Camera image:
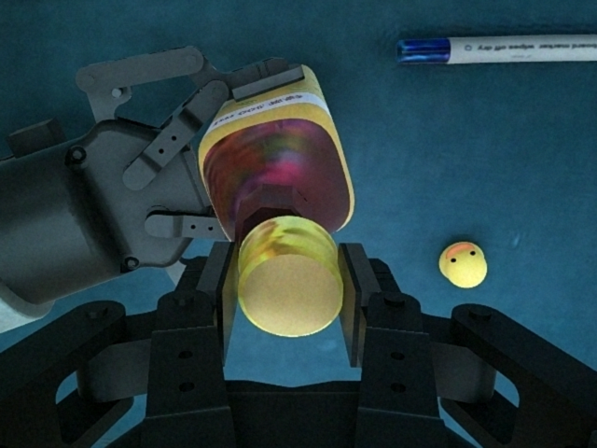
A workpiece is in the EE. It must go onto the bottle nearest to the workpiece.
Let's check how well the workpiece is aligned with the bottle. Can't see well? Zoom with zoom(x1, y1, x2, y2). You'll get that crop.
zoom(210, 140, 380, 310)
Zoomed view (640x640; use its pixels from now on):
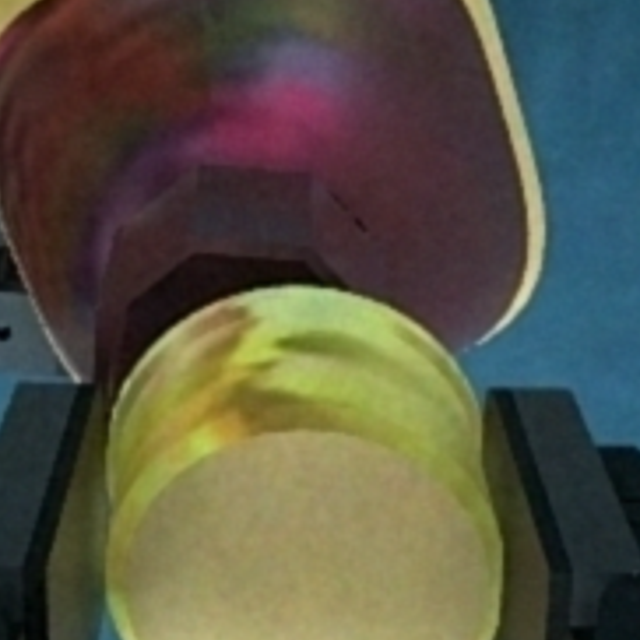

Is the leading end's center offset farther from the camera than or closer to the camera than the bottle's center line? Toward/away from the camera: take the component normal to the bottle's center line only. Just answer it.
farther

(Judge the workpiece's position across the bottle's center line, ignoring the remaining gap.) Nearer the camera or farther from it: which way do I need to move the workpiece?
Nearer the camera.
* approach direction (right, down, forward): [-0.02, -0.41, 0.91]
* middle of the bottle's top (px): [238, 376]
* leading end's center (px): [296, 454]
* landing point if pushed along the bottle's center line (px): [296, 437]
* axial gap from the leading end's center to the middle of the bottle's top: 3.3 mm
